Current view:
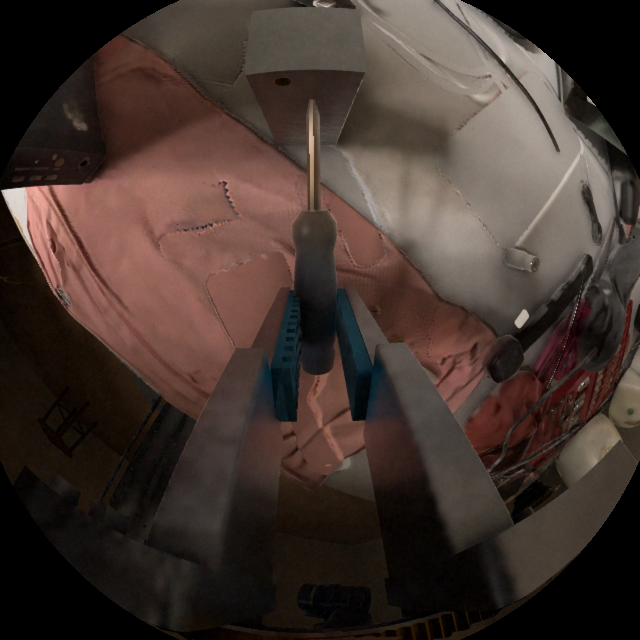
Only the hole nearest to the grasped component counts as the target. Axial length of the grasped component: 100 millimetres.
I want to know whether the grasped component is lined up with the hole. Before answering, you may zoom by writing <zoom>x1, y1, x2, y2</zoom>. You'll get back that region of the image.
<zoom>240, 60, 360, 180</zoom>
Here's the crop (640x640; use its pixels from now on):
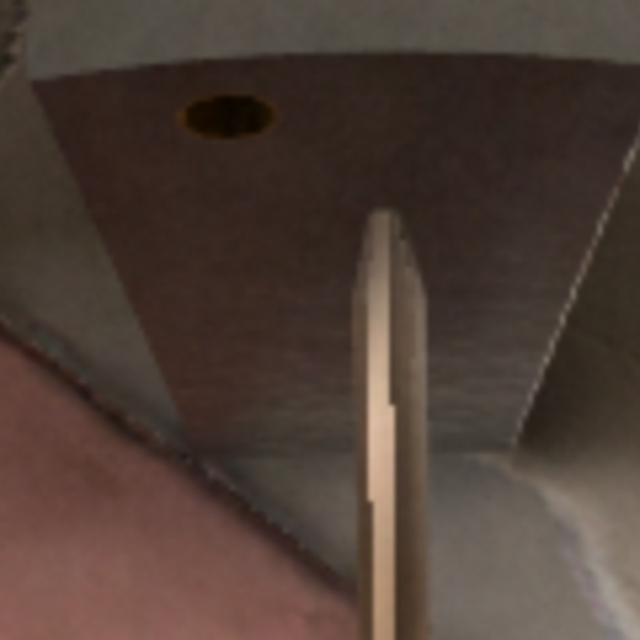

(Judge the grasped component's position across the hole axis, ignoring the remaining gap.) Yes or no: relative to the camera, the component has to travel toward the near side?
Yes

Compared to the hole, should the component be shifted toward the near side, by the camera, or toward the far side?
Toward the near side, 7.5 mm.

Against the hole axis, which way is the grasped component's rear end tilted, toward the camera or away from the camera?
away

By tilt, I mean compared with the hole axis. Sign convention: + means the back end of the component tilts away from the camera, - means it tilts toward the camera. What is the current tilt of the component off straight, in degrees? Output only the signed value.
+9
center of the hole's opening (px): (228, 117)
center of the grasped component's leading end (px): (386, 208)
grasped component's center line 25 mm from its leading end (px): (394, 611)
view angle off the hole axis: 57°
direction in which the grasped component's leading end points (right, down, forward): [-0.02, -0.84, -0.54]
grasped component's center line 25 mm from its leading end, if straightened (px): (392, 604)
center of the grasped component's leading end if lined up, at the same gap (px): (227, 149)
